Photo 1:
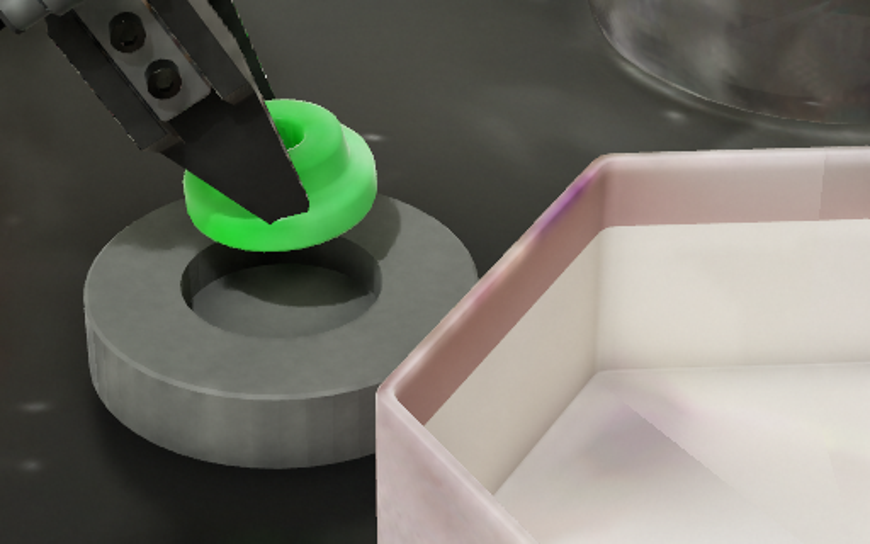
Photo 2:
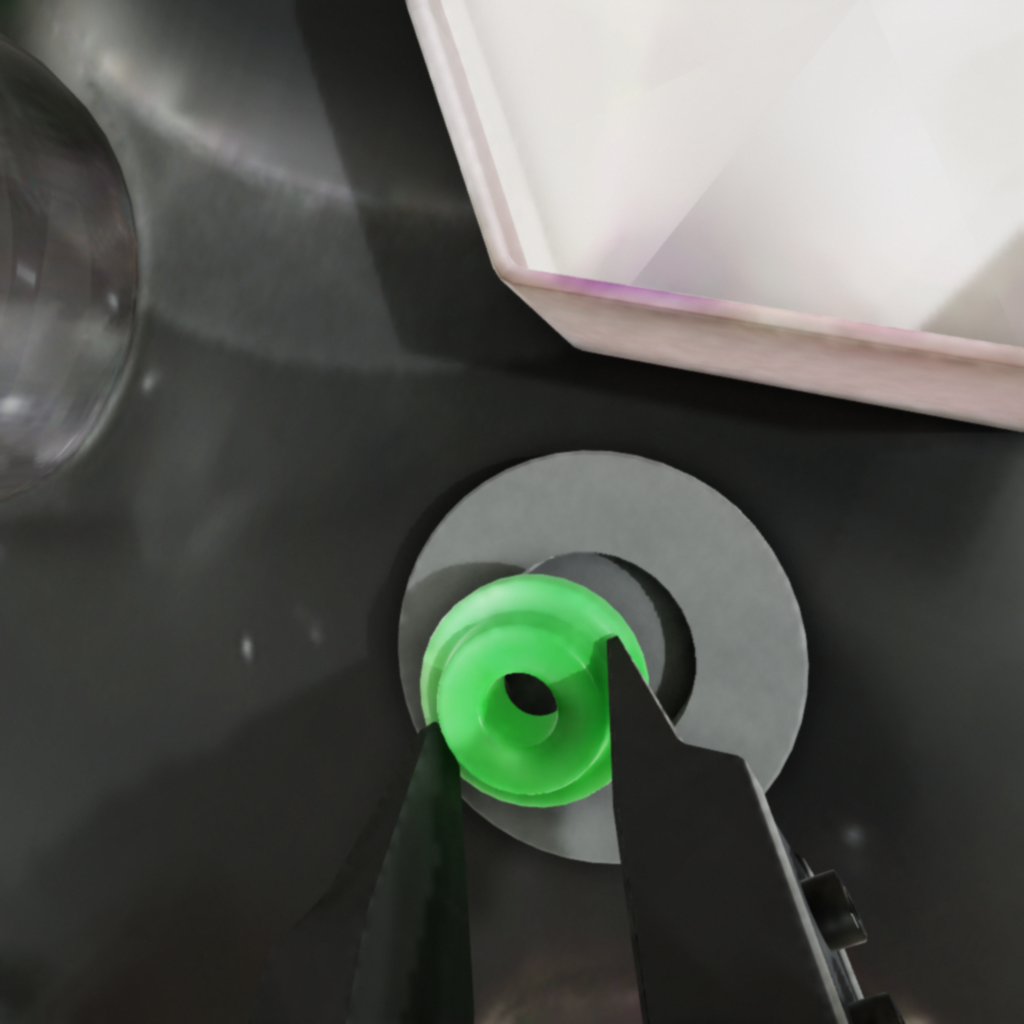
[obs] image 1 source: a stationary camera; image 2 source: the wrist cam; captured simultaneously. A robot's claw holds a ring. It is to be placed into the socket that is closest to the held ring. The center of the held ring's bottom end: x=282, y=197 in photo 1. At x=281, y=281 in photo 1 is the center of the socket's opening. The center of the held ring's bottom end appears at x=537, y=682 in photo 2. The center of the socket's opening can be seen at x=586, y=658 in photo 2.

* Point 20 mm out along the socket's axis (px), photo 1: x=278, y=182
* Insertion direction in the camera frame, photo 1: [0.00, 0.84, 0.55]
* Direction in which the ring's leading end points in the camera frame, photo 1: [0.06, 0.80, 0.59]
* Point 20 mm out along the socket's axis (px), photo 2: x=559, y=688
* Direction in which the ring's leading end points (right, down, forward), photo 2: [0.22, -0.07, 0.97]
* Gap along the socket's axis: 14 mm
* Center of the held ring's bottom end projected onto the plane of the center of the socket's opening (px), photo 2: x=558, y=662
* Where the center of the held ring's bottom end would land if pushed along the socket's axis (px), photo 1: x=284, y=265
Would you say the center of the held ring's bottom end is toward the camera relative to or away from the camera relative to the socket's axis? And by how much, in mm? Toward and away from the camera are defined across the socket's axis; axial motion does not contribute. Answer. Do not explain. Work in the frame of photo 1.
Away, 5 mm
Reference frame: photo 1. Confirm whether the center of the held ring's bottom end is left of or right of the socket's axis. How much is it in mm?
Right, 1 mm
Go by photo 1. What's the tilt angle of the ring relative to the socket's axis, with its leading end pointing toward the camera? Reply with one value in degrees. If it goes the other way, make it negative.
-3
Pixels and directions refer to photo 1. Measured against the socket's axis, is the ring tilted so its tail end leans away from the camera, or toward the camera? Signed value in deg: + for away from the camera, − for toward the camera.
-3
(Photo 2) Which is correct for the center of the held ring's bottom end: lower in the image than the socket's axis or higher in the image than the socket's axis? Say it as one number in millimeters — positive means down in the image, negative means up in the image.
1
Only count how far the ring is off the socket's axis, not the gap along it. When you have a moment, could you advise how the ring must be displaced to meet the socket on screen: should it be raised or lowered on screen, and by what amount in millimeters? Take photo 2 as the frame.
Raised, 1 mm
